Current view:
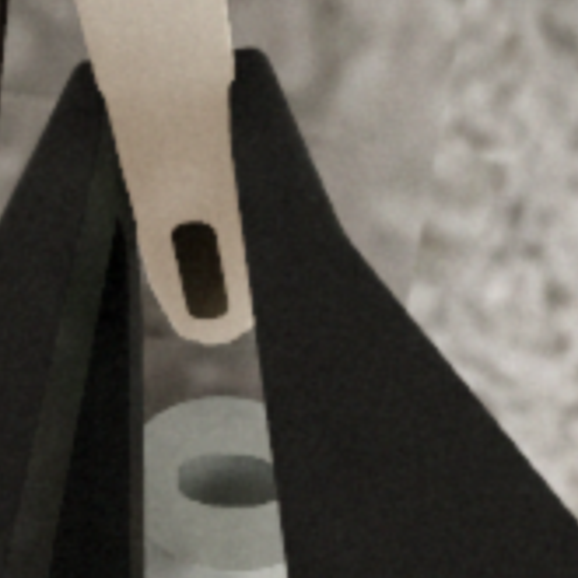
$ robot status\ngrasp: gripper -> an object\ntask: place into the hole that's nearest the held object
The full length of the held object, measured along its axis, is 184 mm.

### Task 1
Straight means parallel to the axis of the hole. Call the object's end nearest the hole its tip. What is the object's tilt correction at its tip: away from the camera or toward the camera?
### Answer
The tip needs 11° toward the camera.
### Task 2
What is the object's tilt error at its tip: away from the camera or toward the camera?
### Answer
The tip is off by 11° away from the camera.
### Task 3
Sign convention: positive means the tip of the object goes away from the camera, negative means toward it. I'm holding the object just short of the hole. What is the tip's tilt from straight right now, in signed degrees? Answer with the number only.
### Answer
11
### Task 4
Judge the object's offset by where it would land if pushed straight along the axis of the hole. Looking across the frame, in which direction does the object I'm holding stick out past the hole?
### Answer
To the left.
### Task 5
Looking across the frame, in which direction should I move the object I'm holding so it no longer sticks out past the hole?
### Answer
To the right.
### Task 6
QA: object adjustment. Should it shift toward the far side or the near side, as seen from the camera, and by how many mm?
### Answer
Near side, 1.8 mm
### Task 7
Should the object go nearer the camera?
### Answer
Yes
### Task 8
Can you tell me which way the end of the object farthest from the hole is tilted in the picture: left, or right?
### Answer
Left
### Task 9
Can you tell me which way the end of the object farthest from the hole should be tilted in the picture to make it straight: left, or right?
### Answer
Right
